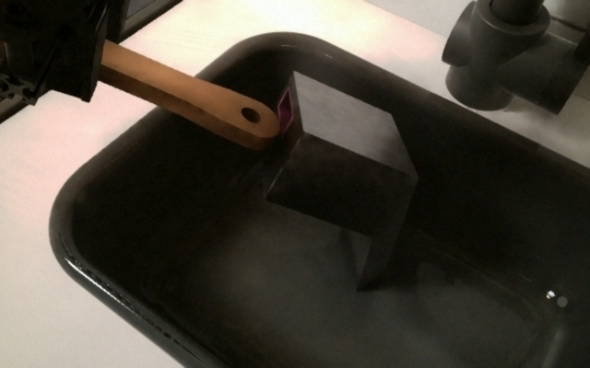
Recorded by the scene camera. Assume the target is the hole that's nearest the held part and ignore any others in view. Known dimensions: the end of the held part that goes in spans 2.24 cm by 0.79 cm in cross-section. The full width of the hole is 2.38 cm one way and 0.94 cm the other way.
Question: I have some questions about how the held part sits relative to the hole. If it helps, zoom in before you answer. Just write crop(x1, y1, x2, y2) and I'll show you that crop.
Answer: crop(70, 0, 360, 290)
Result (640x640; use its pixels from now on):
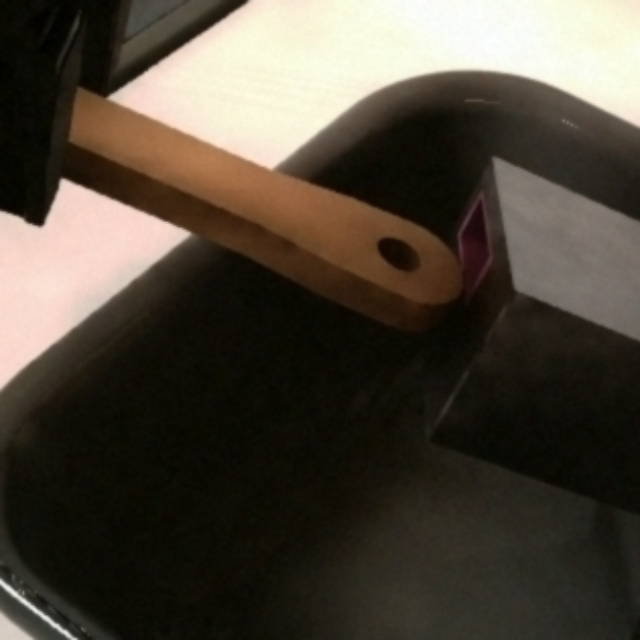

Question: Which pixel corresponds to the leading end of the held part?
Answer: [455, 295]

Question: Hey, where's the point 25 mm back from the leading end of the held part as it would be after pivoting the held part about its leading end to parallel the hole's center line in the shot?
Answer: [332, 246]

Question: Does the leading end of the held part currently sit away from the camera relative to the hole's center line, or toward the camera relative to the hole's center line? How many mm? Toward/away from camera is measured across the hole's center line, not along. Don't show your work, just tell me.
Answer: 5 mm toward

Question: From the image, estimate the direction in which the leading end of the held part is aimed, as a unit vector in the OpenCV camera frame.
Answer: [0.88, 0.34, 0.34]

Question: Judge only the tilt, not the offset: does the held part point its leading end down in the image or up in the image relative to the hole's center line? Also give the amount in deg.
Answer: 1° down

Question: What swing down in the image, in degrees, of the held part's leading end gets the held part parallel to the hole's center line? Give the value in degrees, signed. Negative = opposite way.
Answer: -1

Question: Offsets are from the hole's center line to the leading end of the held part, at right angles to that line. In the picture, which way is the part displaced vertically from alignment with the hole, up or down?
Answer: Down

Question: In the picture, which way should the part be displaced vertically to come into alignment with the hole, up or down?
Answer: Up

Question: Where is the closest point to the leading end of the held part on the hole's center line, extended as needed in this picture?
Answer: [468, 243]

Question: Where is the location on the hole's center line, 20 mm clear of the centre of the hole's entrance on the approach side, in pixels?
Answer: [379, 205]

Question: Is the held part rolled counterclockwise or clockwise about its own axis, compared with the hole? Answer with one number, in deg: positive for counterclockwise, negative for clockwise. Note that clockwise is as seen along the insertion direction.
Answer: -10

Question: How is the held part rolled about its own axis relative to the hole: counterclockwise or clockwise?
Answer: Clockwise

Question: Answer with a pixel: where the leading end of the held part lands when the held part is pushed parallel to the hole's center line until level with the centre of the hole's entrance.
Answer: [460, 298]

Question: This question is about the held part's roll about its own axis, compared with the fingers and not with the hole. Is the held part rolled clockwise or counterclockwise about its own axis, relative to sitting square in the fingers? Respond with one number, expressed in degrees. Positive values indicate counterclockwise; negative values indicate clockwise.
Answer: 13

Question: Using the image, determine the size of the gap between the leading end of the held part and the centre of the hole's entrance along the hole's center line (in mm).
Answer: 1

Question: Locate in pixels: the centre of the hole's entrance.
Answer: [474, 245]

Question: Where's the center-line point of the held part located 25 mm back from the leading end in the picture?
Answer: [334, 244]

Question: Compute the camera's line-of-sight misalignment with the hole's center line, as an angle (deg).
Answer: 75

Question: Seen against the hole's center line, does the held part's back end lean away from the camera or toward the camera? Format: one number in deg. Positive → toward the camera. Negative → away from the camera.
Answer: 1

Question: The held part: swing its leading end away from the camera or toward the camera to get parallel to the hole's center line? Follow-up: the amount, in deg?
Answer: 1° toward
